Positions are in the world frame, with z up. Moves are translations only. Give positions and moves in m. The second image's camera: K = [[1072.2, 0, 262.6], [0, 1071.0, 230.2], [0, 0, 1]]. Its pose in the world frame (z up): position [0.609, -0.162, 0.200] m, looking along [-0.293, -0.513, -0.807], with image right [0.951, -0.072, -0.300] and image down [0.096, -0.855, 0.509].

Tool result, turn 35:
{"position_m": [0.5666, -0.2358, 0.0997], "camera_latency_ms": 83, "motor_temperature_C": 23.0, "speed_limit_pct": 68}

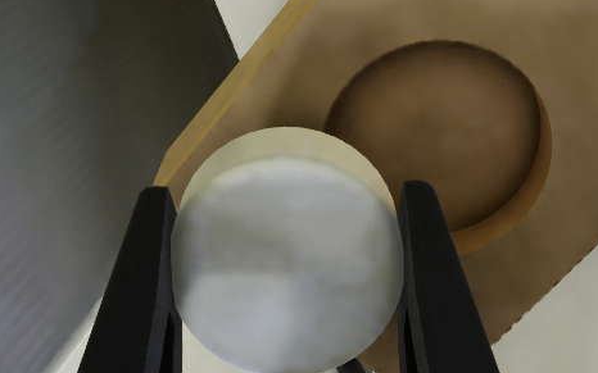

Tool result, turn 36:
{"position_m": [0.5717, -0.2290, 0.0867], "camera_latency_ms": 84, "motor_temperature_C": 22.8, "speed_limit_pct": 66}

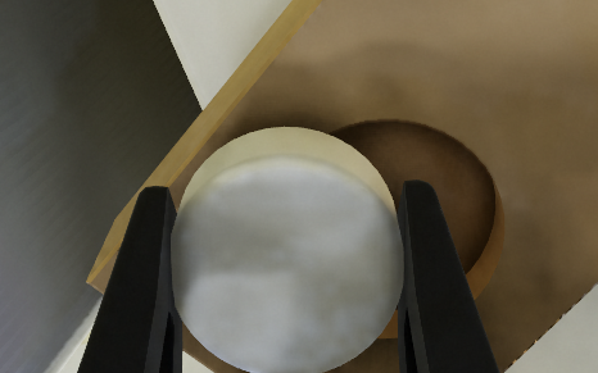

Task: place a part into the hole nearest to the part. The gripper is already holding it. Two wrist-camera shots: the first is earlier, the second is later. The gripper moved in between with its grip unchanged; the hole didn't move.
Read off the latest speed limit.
66%

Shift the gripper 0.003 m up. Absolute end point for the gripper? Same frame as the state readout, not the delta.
[0.5717, -0.2290, 0.0897]
